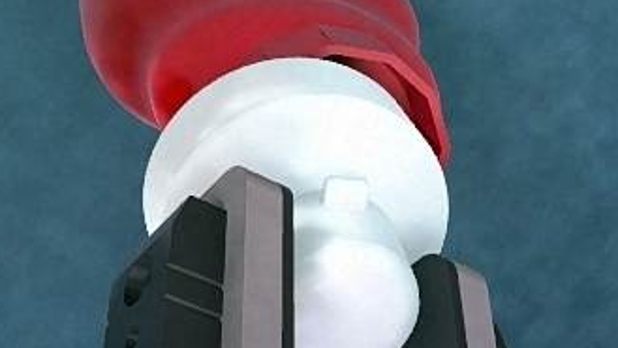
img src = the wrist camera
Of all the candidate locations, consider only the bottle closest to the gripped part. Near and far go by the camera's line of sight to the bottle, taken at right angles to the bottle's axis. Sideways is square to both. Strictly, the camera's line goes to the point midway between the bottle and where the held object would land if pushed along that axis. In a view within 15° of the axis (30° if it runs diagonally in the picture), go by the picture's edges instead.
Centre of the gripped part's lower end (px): [283, 187]
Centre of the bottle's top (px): [335, 161]
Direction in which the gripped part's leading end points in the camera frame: [-0.23, -0.46, 0.86]
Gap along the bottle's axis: 4.1 mm
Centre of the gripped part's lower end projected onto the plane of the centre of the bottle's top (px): [278, 177]
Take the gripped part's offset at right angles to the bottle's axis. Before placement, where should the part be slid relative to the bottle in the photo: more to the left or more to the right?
It should be slid more to the right.
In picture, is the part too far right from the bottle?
No
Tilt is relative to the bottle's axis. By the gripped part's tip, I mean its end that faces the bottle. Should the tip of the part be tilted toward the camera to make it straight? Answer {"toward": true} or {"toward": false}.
{"toward": false}
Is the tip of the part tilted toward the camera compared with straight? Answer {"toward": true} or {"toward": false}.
{"toward": true}
